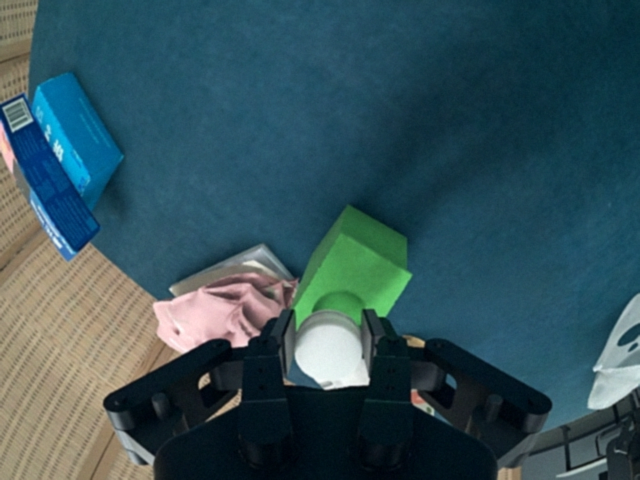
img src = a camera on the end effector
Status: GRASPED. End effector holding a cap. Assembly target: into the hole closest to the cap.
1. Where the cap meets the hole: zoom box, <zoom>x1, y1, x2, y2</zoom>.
<zoom>240, 260, 370, 390</zoom>
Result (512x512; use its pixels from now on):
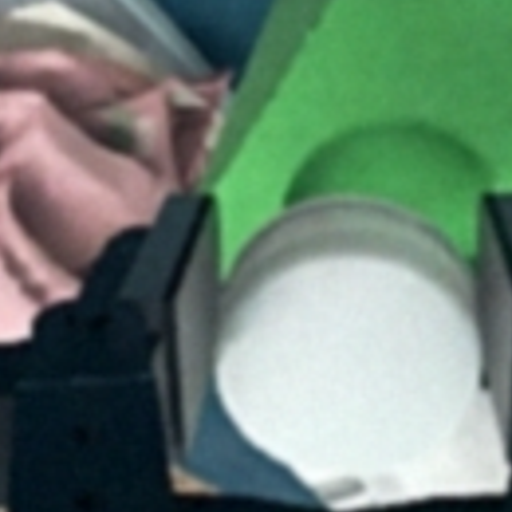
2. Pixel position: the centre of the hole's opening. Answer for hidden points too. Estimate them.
(392, 223)
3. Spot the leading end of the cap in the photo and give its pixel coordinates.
(348, 311)
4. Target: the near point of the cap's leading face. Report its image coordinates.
(341, 193)
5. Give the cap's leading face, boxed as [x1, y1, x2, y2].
[221, 193, 476, 419]
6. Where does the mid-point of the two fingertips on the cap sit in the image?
(347, 274)
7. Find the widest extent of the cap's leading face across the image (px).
255 px
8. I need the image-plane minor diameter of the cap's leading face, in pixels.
224 px
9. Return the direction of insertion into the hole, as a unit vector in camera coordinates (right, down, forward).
[0.03, -0.10, 0.99]
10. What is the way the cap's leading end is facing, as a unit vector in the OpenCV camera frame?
[0.03, -0.09, 1.00]
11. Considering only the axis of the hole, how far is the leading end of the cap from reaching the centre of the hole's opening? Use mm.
31 mm
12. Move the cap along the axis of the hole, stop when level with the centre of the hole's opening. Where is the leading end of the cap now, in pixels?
(348, 234)
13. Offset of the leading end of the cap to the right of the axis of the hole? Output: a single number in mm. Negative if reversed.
-8
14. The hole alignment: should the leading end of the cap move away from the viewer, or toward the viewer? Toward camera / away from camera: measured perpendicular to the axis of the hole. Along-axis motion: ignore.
toward
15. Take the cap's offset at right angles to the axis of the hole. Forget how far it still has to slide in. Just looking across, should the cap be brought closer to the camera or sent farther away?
closer
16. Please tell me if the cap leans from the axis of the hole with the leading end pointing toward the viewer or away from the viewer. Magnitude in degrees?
away, 0.3 degrees
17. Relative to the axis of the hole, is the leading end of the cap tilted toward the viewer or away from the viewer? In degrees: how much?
away, 0.3 degrees
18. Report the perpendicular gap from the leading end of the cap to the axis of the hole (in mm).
8 mm
